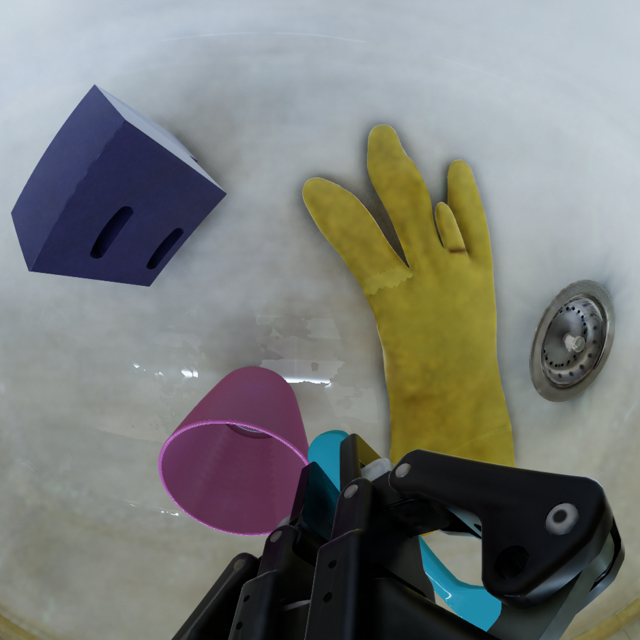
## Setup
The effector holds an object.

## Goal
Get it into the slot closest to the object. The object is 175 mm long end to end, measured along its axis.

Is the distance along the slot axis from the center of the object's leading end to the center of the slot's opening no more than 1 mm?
No
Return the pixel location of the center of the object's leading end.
(318, 435)
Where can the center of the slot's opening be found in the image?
(163, 248)
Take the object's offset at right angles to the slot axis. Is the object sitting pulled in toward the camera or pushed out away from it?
Pushed out away from the camera, 6.3 mm.
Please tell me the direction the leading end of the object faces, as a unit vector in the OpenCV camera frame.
[-0.60, -0.75, 0.27]
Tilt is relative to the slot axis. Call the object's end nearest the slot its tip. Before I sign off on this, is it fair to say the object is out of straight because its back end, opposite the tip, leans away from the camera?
No
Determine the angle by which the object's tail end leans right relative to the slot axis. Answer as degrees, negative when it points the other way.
-7.0
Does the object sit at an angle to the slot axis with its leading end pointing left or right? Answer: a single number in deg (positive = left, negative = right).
-7.0
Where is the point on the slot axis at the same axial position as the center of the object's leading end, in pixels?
(322, 433)
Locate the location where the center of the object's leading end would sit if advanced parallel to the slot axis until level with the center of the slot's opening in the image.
(164, 256)
